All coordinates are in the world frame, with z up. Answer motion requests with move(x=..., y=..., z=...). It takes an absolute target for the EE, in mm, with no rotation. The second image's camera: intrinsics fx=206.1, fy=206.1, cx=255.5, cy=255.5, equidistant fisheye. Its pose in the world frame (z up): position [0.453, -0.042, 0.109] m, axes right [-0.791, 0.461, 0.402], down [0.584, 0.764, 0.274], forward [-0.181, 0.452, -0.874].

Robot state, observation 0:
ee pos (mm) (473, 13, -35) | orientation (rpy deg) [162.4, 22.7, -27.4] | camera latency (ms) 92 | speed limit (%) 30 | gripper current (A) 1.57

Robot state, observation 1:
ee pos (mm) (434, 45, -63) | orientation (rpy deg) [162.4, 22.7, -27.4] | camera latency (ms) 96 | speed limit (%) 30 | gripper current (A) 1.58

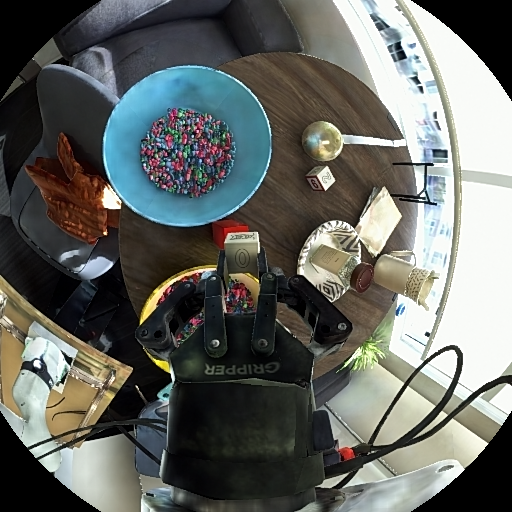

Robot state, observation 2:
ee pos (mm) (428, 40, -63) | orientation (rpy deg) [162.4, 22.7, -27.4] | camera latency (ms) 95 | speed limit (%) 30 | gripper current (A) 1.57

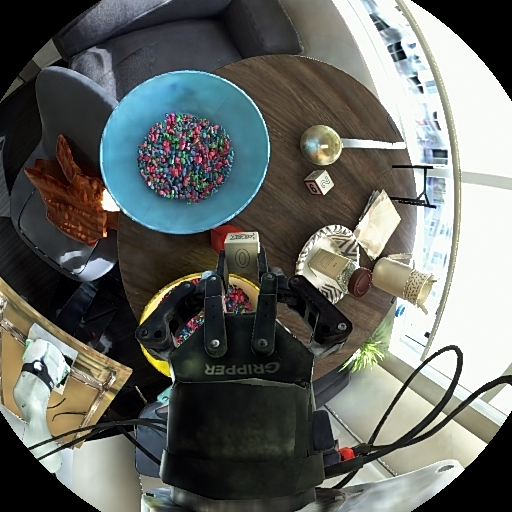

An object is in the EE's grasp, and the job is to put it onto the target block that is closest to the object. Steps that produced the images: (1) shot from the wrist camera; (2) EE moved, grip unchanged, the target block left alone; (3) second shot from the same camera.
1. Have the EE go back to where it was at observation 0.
move(x=473, y=13, z=-35)
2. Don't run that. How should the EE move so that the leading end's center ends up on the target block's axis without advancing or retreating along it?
move(x=432, y=44, z=-63)
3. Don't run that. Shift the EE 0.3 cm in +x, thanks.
move(x=431, y=40, z=-63)
